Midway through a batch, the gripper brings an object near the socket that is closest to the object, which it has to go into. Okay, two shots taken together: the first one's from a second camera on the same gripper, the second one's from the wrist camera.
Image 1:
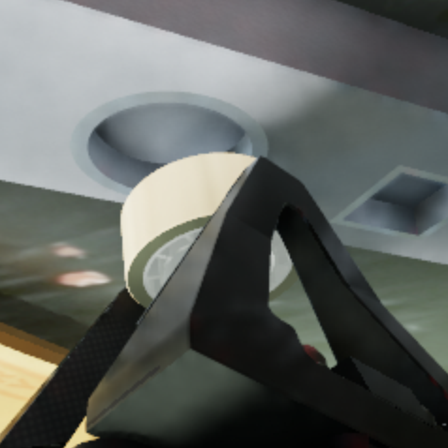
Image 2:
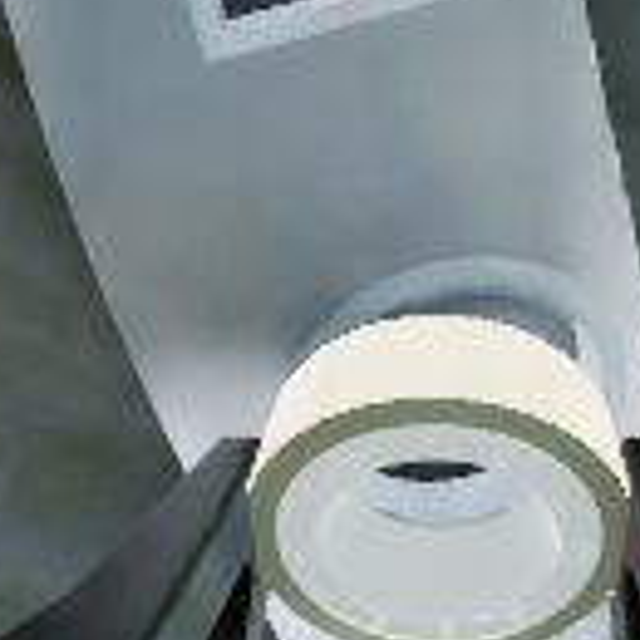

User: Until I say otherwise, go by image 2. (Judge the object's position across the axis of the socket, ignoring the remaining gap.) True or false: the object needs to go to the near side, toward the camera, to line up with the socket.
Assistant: False
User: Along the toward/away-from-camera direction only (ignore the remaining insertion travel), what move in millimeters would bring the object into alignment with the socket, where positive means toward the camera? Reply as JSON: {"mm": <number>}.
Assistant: {"mm": -8.3}
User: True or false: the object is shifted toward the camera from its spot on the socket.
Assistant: True
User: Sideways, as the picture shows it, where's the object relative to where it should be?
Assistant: Too far left
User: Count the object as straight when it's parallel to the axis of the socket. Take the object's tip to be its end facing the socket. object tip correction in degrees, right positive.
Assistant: -13
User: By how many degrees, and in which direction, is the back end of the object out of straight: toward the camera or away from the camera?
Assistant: 4°, toward the camera
